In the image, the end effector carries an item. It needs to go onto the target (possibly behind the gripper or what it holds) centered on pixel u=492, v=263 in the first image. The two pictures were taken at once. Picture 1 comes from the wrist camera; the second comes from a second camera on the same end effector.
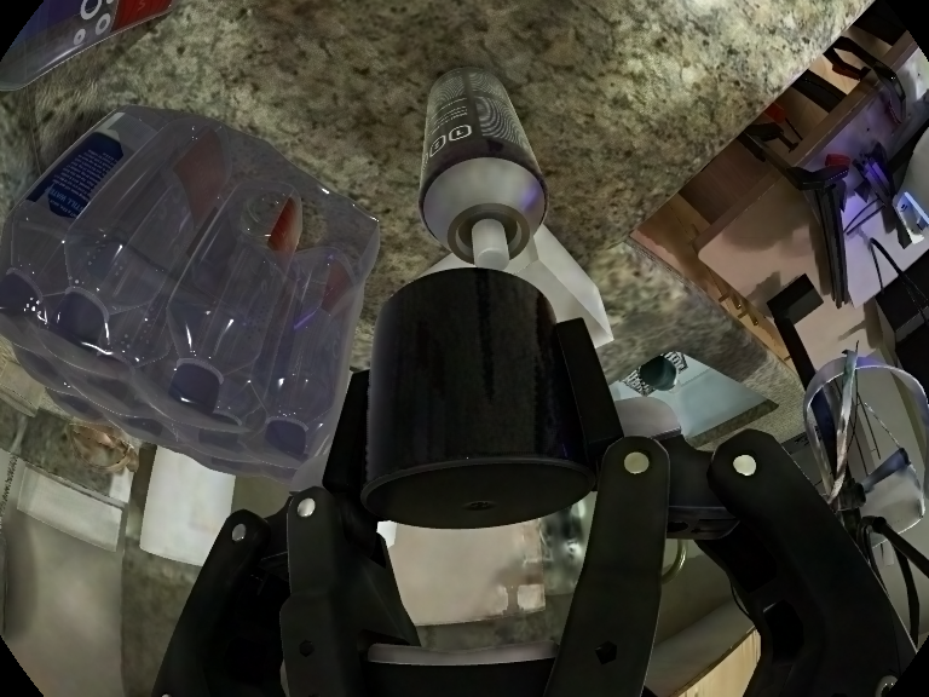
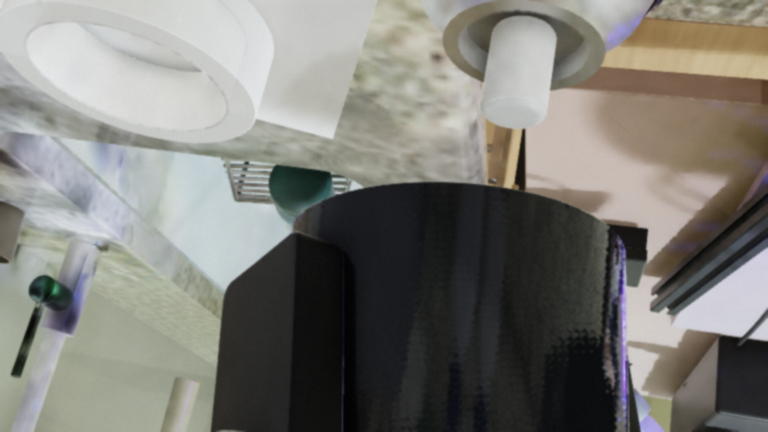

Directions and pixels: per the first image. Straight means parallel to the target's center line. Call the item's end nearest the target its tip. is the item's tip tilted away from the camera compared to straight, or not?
yes
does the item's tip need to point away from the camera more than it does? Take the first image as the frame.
no
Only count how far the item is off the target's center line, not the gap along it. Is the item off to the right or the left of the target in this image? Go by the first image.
The left
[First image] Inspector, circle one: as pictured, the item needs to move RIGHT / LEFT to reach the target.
Right
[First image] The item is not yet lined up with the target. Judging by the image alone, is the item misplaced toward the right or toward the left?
Toward the left
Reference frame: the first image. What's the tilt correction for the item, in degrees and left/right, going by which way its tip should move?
2° right
